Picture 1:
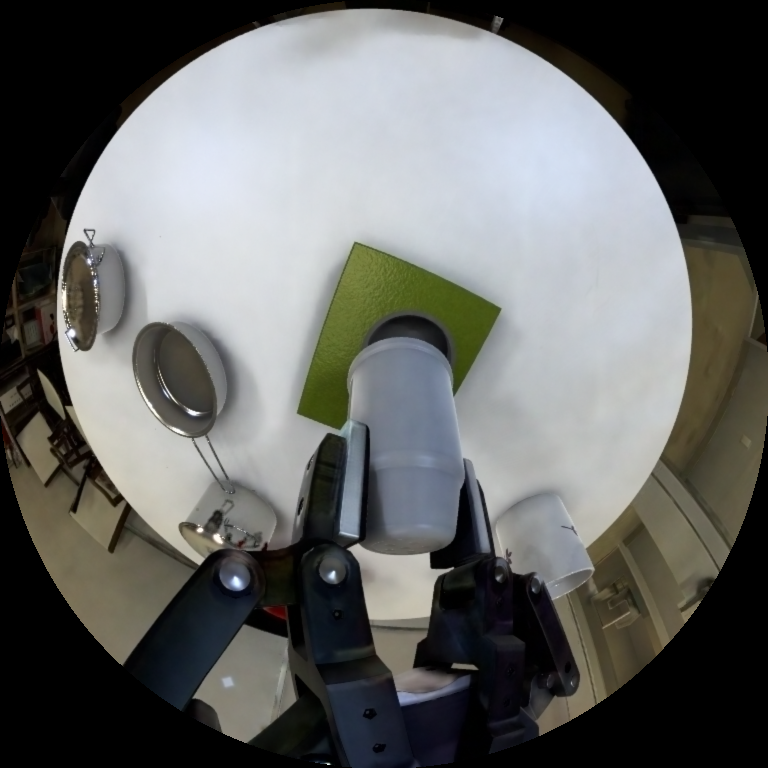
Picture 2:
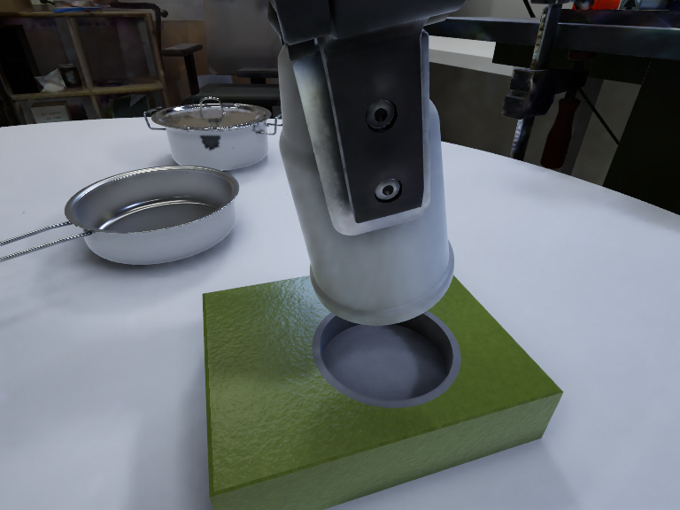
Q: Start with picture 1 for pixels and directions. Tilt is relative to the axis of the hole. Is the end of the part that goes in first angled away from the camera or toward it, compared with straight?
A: toward
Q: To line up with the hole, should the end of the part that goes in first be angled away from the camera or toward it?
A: away
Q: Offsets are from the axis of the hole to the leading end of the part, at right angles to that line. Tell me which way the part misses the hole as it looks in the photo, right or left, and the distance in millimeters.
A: Left, 5.1 millimeters
